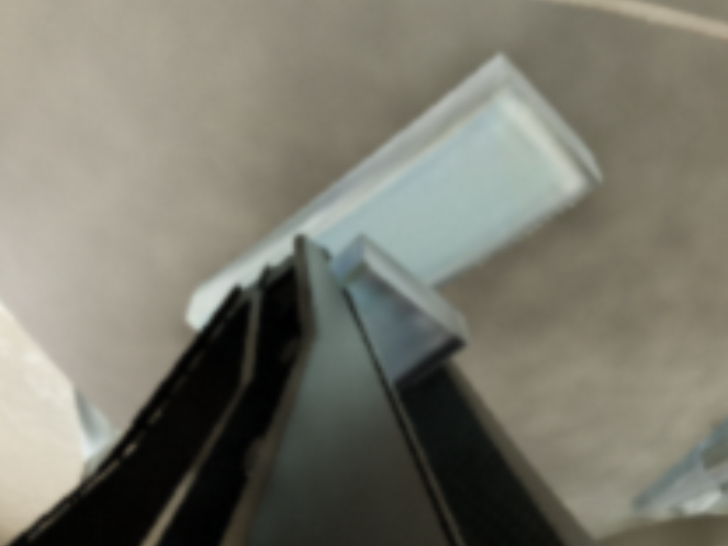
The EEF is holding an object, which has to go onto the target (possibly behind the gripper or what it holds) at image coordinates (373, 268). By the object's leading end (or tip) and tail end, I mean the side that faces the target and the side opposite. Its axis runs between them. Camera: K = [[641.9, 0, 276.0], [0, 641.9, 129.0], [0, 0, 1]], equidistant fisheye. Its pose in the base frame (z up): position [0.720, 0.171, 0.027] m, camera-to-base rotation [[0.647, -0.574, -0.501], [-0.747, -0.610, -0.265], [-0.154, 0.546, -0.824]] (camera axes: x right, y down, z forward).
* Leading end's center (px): (250, 403)
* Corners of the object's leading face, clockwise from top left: (87, 457), (361, 232), (463, 314), (176, 508)
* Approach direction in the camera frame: [0.15, -0.55, 0.82]
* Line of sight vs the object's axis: 47°
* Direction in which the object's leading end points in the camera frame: [0.06, -0.38, 0.92]
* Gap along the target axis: 9.8 mm
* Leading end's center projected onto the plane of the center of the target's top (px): (261, 351)
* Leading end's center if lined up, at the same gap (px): (369, 326)

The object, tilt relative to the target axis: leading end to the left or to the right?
Left

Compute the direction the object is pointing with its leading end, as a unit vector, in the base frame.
[-0.20, -0.06, -0.98]

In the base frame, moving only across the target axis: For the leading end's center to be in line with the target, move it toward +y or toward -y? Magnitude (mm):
+y, 2.3 mm

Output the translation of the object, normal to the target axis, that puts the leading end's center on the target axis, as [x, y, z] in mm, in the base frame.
[25.3, 2.3, 0.0]

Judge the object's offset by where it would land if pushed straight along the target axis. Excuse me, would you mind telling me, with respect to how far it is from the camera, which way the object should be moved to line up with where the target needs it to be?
Nearer the camera

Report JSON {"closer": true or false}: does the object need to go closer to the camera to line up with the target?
{"closer": true}

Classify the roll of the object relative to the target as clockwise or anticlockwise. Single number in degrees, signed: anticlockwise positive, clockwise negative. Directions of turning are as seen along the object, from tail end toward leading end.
1

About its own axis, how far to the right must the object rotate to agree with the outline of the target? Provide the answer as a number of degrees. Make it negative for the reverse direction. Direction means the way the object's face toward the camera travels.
1

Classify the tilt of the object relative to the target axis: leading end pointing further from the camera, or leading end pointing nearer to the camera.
Further

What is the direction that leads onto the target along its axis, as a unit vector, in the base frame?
[0.00, 0.00, -1.00]
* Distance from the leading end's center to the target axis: 25.4 mm
